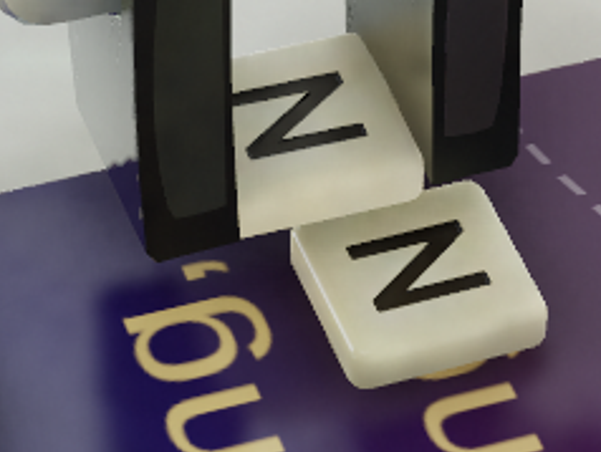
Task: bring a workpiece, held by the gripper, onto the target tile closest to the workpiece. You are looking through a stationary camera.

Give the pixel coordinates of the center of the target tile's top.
(417, 264)
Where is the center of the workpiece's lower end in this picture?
(295, 149)
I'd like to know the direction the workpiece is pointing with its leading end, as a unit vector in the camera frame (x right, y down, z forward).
[-0.04, 0.62, 0.78]
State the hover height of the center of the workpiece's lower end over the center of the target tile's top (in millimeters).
6.7 mm
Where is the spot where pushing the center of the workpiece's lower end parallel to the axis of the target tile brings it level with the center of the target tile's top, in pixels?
(295, 202)
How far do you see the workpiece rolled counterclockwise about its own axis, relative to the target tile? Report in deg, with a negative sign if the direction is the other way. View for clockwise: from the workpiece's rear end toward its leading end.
-1
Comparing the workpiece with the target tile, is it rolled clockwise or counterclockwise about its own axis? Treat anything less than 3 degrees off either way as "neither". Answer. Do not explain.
neither
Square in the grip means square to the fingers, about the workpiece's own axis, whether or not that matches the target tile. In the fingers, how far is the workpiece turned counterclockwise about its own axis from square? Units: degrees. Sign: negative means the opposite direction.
-3
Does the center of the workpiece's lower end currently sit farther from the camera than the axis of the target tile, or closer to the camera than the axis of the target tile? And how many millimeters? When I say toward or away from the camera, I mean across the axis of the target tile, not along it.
Farther, 8.0 mm
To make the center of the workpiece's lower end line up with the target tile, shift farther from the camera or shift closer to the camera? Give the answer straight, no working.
Closer
